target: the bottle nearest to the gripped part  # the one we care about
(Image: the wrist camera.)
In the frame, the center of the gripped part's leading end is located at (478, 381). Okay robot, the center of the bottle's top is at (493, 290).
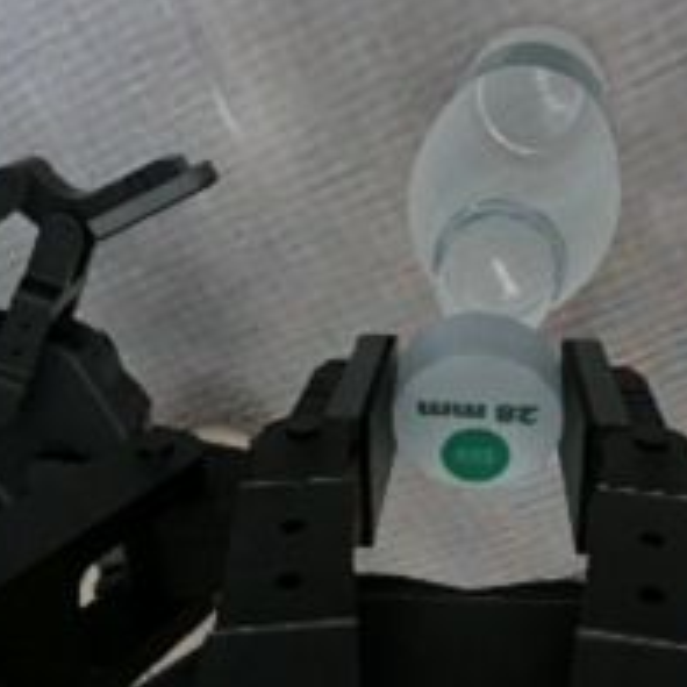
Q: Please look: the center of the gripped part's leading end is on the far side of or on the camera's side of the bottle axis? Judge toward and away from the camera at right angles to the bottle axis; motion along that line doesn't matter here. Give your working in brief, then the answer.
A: Leading end at (478, 381), bottle at (493, 290)
Gap along the axis ≈ 33.9 mm
Pushed straight on, it lands at (493, 310)
Its miss has a component of 20.0 px away from the camera
Scale that way ≈ 4.14 px/mm
Offset = 20.0 / 4.14 = 4.8 mm
Final answer: far side
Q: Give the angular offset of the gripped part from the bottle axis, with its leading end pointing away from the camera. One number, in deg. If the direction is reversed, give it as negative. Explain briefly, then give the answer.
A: Leading end at (478, 381)
10 mm back along its center line: (477, 413)
If it were straight, that would be at (472, 407)
The difference has a component of 5.1 px away from the camera
At about 4.89 px/mm, that's 5.1 / 4.89 = 1.0 mm
Its rear end leans asin(1.0 / 10) = 6° that way, so its leading end points towards the camera
Final answer: -6
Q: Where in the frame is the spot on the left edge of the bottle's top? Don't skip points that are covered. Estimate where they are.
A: (435, 278)
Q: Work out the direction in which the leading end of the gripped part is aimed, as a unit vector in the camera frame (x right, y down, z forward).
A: [0.04, -0.51, 0.86]
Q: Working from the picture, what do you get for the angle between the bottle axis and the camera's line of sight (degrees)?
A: 22°
